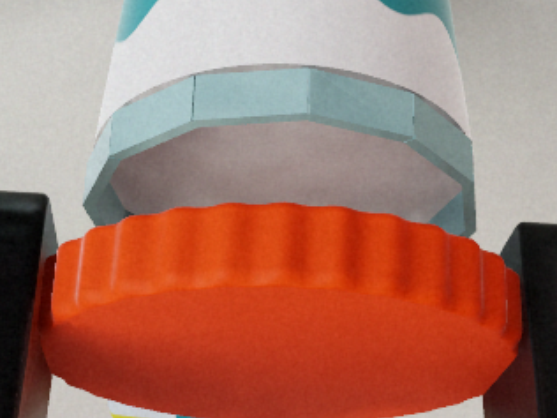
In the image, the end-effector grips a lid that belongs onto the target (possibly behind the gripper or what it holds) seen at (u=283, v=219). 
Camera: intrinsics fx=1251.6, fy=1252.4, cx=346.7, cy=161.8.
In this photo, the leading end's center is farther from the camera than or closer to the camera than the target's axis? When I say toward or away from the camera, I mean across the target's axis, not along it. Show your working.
Leading end at (281, 295), target at (283, 219)
Gap along the axis ≈ 12.1 mm
Pushed straight on, it lands at (283, 197)
Its miss has a component of 21.8 px closer to the camera
Scale that way ≈ 4.12 px/mm
Offset = 21.8 / 4.12 = 5.3 mm
=> Closer
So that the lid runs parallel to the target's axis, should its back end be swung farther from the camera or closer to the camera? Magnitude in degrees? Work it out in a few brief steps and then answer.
If it were straight, the lid would be seen about 66° from end-on
It's seen about 71° from end-on
Its back end leans 71 - 66 = 5° farther from the camera, so its leading end points closer to the camera
=> Closer, 5°
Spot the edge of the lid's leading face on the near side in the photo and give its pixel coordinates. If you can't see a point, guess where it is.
(283, 198)
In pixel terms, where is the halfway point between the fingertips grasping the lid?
(286, 222)
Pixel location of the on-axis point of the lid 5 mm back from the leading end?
(280, 340)
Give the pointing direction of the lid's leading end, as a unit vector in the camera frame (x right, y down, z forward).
[0.01, -0.90, 0.43]
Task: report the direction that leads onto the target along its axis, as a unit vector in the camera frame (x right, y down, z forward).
[-0.01, -0.86, 0.50]
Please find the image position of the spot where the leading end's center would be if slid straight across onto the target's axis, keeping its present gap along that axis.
(281, 315)
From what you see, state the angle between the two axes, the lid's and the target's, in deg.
5°
